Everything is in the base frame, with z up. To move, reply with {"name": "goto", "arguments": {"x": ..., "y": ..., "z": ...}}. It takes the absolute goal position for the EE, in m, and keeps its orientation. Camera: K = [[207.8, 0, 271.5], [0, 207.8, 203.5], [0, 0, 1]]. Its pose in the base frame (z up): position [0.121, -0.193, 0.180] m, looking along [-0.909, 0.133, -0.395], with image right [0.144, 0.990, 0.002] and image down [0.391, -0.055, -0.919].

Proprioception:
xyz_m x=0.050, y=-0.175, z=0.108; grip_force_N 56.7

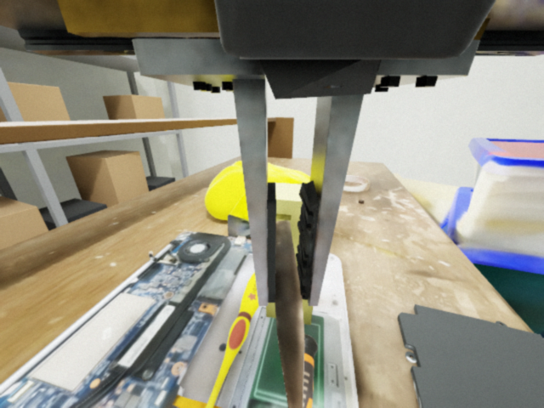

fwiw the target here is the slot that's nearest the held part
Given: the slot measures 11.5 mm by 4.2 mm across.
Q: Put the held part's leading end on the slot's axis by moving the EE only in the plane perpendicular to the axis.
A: {"name": "goto", "arguments": {"x": 0.050, "y": -0.176, "z": 0.110}}
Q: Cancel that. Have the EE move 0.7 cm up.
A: {"name": "goto", "arguments": {"x": 0.050, "y": -0.175, "z": 0.115}}
